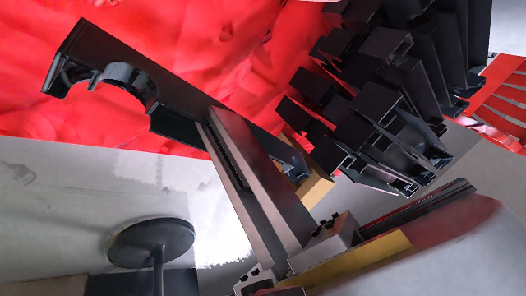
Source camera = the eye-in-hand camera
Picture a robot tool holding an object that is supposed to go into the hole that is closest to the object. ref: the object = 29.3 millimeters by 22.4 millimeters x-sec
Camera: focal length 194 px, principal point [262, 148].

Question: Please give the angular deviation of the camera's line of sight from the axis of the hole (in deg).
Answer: 40°
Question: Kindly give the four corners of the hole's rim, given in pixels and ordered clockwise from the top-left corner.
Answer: [293, 157], [309, 177], [292, 194], [279, 173]
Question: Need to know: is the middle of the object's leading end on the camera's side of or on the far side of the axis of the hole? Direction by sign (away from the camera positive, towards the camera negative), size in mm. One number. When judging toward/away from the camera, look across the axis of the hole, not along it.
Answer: -6
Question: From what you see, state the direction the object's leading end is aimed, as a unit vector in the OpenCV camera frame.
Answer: [0.63, 0.32, 0.71]
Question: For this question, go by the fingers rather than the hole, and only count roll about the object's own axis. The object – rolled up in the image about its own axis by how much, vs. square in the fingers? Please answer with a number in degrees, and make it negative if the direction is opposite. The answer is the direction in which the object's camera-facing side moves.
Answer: -6
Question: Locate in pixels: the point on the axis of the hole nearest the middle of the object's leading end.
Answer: [291, 174]
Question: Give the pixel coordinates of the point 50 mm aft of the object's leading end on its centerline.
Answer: [271, 155]
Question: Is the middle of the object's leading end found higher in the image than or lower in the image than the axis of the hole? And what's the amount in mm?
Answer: Higher, 9 mm
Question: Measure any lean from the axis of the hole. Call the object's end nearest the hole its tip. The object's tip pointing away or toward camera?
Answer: away
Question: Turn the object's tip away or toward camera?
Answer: toward
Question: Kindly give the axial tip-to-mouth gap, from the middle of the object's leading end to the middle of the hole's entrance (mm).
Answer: 3 mm
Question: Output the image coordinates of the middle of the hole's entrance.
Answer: [293, 175]
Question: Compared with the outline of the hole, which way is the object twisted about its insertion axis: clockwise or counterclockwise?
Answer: It's twisted clockwise.
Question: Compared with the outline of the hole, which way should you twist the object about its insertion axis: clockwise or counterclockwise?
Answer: Twist it counterclockwise.
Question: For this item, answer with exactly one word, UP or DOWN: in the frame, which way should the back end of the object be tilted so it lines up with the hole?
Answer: DOWN
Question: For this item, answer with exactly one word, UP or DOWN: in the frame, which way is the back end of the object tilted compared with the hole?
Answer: UP
